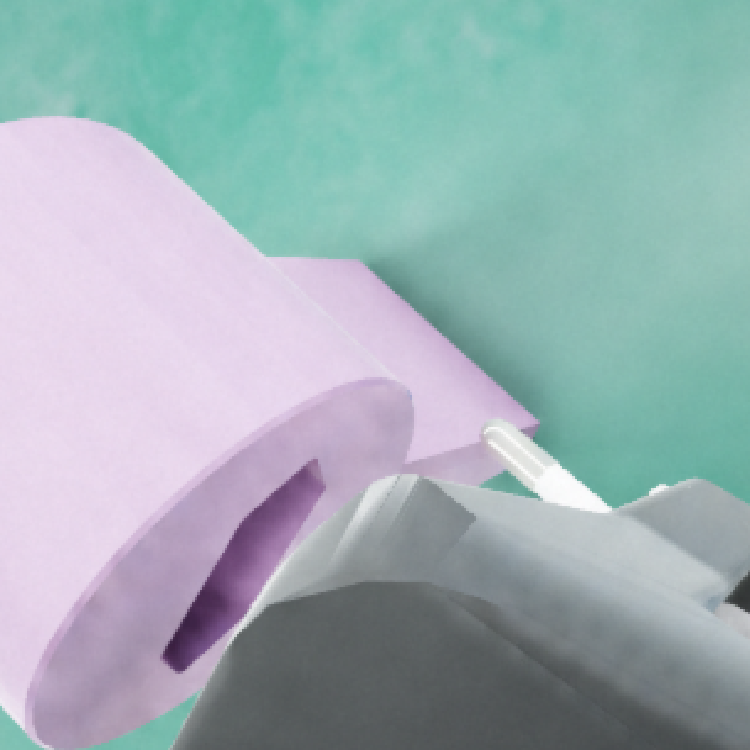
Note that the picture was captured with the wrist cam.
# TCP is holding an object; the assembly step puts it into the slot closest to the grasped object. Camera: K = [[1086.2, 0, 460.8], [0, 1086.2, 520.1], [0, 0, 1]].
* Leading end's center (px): x=450, y=487
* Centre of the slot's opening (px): x=243, y=573
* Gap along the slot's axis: 11 mm
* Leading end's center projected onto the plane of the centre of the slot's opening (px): x=381, y=422

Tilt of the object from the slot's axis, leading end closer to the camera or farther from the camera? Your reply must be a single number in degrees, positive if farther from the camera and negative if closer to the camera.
+7

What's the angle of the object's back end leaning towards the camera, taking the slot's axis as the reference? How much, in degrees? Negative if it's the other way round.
+7
